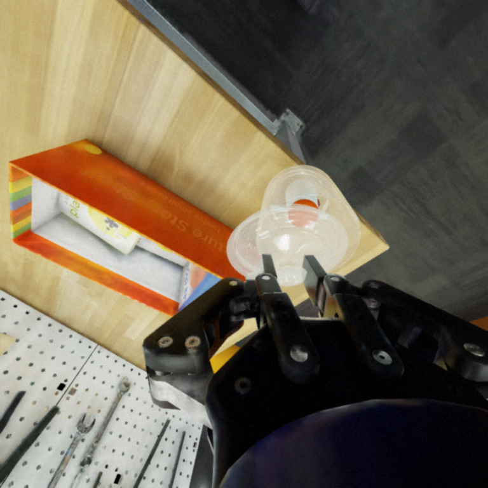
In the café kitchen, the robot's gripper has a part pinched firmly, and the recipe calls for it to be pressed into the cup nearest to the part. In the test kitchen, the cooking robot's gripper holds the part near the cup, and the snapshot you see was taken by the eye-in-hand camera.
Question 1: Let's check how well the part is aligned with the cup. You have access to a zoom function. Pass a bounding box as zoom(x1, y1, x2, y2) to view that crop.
zoom(180, 90, 440, 350)
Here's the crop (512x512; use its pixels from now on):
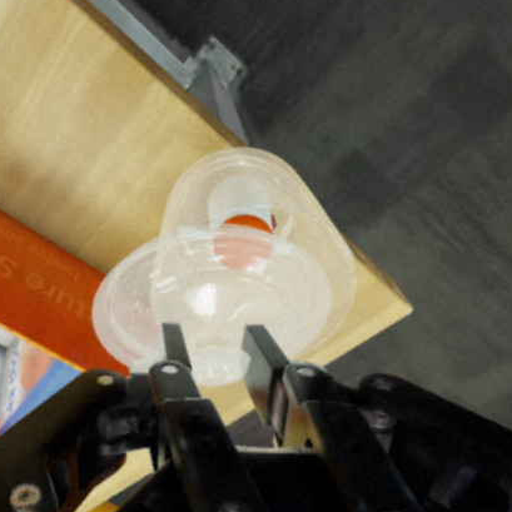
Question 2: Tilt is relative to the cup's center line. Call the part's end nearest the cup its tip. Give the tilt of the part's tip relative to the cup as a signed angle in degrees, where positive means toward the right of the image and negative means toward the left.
-2.1°
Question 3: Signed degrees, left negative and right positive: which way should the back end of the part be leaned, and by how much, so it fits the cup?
-2.1°
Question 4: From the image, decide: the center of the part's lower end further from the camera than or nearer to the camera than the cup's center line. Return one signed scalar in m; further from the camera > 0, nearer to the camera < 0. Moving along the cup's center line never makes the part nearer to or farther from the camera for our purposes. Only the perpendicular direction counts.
-0.0110
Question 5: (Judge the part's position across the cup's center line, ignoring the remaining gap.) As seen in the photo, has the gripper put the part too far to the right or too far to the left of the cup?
It has put it too far to the left.
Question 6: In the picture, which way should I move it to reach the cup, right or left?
right
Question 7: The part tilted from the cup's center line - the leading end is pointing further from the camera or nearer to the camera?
nearer
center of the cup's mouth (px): (249, 297)
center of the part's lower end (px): (205, 301)
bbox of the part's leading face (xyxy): [106, 222, 310, 358]
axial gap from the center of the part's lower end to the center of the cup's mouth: 0.0145 m
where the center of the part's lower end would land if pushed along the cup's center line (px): (204, 282)
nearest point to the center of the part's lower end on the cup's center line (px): (253, 317)
